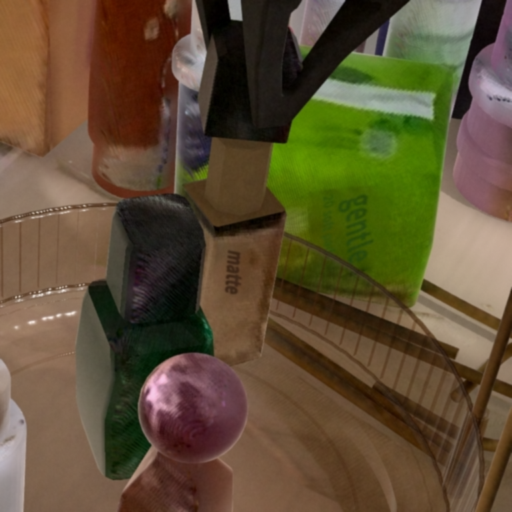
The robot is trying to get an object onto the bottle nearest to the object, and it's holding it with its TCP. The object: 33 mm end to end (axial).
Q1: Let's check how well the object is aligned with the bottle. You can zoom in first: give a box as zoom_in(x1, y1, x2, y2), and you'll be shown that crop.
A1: zoom_in(160, 20, 320, 180)
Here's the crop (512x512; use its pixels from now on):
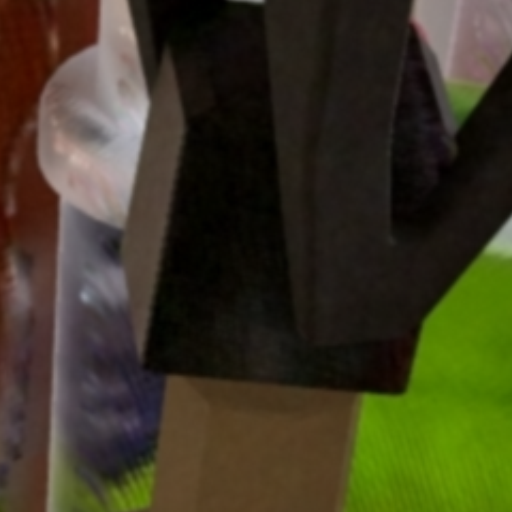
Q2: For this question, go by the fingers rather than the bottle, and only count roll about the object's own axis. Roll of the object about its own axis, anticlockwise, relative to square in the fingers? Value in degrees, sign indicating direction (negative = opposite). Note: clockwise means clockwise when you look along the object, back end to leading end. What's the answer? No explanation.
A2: -23
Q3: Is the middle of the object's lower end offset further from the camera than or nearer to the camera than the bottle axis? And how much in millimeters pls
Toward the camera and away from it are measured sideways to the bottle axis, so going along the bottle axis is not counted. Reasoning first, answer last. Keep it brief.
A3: Leading end at x=262, y=318, bottle at x=269, y=362
Gap along the axis ≈ 5.3 mm
Pushed straight on, it lands at x=256, y=356
Its miss has a component of 4.2 px further from the camera
Scale that way ≈ 4.91 px/mm
Offset = 4.2 / 4.91 = 0.9 mm
So: further, 0.9 mm
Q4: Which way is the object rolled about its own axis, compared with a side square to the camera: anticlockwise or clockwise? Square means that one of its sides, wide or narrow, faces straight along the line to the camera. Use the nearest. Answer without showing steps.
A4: anticlockwise
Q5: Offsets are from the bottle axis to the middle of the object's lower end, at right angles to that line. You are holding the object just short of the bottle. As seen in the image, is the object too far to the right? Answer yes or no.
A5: No
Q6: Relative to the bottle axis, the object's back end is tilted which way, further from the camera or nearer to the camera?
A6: further
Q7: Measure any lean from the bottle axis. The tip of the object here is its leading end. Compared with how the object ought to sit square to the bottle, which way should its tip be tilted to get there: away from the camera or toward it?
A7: Away from the camera
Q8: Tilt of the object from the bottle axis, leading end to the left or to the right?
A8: left
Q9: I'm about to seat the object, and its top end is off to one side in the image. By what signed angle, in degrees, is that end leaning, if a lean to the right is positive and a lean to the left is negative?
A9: 3°
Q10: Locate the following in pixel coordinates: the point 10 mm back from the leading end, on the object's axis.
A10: x=278, y=244
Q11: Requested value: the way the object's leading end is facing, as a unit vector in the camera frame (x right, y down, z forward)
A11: [-0.19, 0.78, 0.59]
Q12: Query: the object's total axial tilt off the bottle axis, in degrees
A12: 5 degrees
